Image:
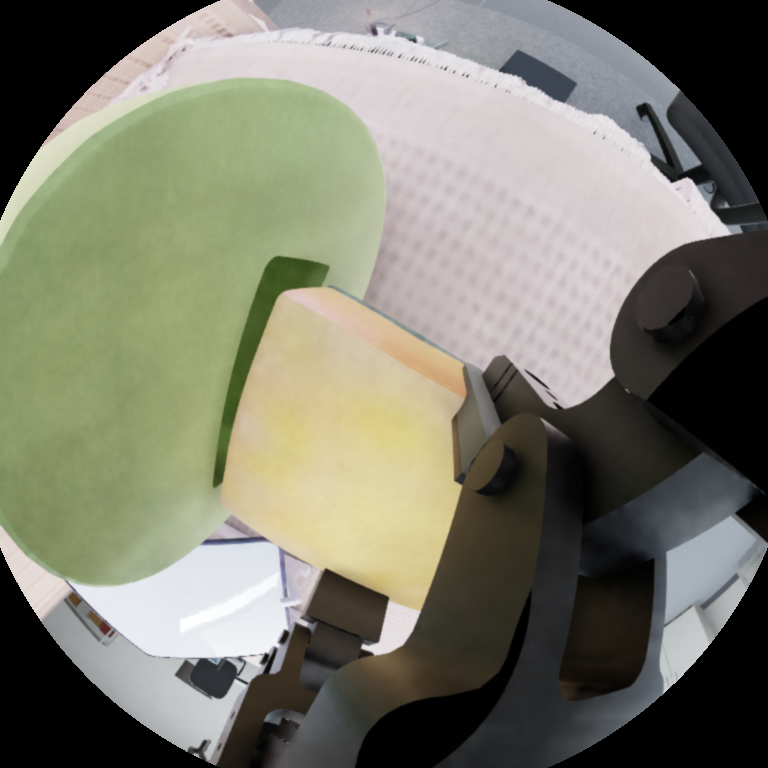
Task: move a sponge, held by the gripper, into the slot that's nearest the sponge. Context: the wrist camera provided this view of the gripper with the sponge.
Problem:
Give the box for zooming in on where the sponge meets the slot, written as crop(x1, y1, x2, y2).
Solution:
crop(160, 160, 610, 610)
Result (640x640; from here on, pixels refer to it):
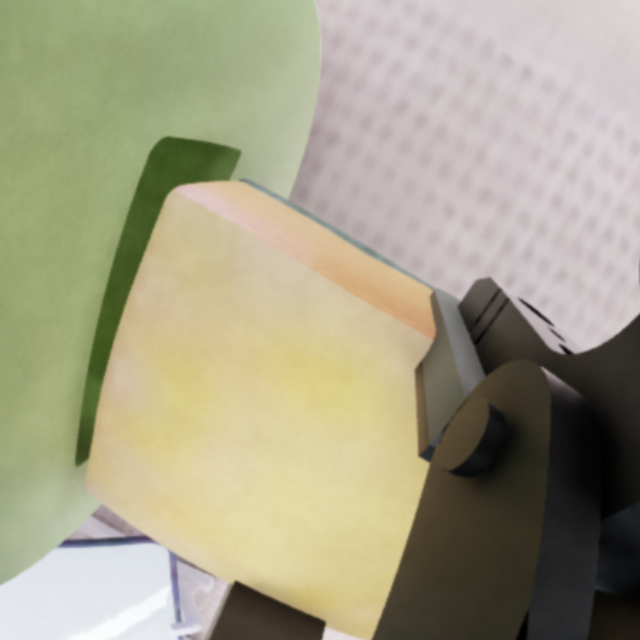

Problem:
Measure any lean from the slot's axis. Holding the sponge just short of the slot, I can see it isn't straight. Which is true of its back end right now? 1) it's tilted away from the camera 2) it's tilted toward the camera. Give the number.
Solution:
1

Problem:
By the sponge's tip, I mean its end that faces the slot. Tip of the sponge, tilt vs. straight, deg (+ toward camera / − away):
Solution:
3°

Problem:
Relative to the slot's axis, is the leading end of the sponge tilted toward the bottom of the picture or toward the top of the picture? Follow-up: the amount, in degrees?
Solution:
0°

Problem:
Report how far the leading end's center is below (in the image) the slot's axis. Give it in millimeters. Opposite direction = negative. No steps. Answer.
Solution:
4.2
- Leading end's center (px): (144, 345)
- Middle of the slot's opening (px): (142, 318)
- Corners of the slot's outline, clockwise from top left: (155, 134), (243, 148), (144, 408), (73, 472)
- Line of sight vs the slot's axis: 67°
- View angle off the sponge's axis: 72°
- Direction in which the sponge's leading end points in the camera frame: [-0.86, -0.52, 0.00]
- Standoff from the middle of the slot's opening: 3.2 mm
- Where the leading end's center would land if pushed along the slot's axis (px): (131, 337)
